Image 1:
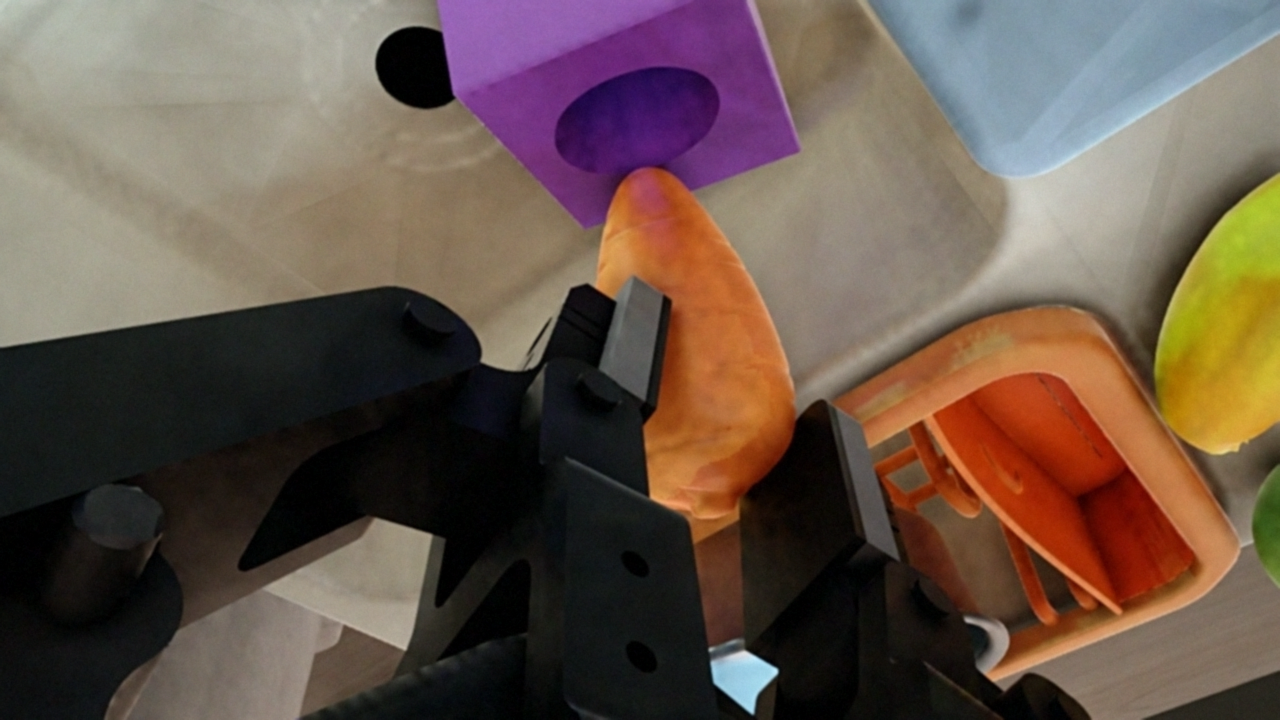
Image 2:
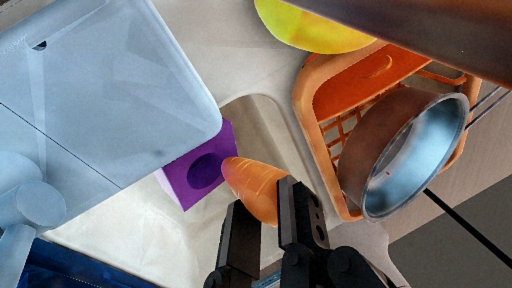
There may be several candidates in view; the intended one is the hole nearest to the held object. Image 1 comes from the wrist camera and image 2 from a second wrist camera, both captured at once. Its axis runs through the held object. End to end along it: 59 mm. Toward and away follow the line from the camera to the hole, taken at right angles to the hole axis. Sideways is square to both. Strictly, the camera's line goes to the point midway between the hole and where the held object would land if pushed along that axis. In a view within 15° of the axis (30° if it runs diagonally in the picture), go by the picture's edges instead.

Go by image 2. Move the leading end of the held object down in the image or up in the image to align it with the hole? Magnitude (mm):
down, 11 mm

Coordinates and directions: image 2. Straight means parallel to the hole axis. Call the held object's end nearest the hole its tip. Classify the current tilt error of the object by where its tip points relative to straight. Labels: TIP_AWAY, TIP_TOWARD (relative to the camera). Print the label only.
TIP_TOWARD

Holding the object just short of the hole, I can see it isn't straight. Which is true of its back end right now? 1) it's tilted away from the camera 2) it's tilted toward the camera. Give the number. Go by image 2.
1

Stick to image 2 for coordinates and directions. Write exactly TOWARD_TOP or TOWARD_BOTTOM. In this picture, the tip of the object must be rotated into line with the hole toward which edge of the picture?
TOWARD_TOP

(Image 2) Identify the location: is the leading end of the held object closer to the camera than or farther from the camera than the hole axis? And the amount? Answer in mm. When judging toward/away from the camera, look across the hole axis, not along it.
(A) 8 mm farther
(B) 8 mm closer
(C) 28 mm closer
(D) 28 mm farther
A

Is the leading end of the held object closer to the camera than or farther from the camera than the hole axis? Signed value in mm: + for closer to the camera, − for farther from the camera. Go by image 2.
-8

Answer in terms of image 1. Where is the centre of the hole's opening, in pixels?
[638, 124]

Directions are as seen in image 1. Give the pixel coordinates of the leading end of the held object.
[646, 172]

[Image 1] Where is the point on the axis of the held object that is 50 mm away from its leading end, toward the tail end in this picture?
[707, 458]

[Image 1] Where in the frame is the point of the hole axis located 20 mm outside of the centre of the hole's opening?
[666, 237]

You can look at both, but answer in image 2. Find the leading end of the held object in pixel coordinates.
[224, 162]

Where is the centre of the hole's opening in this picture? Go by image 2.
[206, 171]

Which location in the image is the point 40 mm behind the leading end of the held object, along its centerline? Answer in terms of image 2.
[271, 194]

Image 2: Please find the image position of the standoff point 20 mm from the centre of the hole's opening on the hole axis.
[226, 188]

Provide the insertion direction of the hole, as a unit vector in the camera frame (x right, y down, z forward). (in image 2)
[-0.70, -0.43, 0.57]

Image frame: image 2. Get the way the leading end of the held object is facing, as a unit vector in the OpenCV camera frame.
[-0.75, -0.42, 0.51]

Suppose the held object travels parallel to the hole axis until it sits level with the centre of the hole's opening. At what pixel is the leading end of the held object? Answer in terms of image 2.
[223, 162]

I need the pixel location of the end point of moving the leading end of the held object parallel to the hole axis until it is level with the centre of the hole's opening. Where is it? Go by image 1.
[645, 170]

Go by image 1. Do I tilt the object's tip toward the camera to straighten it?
No.

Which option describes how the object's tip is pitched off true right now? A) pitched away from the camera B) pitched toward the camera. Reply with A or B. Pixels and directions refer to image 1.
B
